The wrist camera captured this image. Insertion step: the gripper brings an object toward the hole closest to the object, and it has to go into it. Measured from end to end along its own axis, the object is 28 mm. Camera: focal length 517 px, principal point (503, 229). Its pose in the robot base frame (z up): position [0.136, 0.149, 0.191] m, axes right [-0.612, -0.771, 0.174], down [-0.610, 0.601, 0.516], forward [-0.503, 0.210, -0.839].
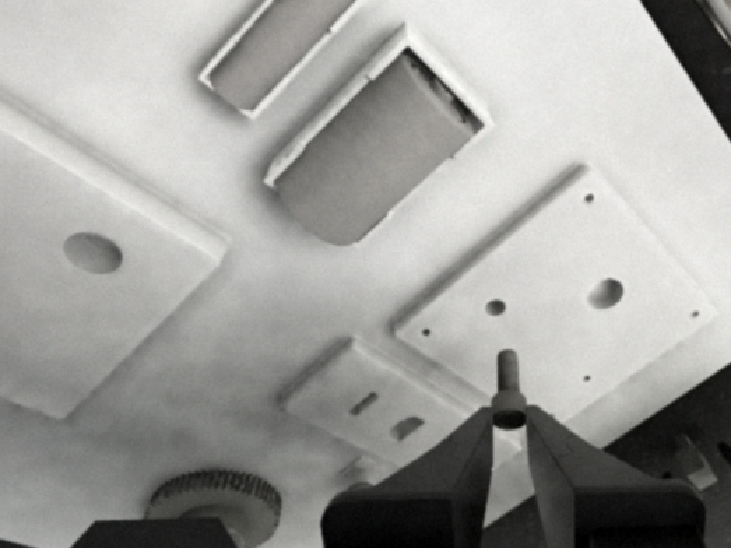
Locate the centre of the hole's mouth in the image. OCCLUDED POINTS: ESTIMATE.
(495, 308)
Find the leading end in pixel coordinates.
(507, 356)
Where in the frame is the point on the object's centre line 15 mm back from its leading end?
(508, 388)
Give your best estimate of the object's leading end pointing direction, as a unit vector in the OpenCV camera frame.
[-0.02, -0.58, 0.81]
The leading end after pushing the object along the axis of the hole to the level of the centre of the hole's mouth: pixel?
(495, 310)
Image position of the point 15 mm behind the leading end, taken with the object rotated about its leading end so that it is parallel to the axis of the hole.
(514, 385)
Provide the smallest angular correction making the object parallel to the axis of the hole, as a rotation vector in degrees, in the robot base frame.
[9, -2, 0]
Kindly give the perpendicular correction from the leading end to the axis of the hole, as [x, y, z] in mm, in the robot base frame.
[1.5, -0.8, 0.0]
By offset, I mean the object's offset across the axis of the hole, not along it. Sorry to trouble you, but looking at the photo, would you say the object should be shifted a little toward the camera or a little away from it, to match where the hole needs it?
toward
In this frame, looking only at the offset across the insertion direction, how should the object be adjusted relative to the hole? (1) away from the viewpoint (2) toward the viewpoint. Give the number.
2
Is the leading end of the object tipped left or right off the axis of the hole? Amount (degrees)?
9° right
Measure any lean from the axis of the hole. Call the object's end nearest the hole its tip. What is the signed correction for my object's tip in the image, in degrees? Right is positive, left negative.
-9°
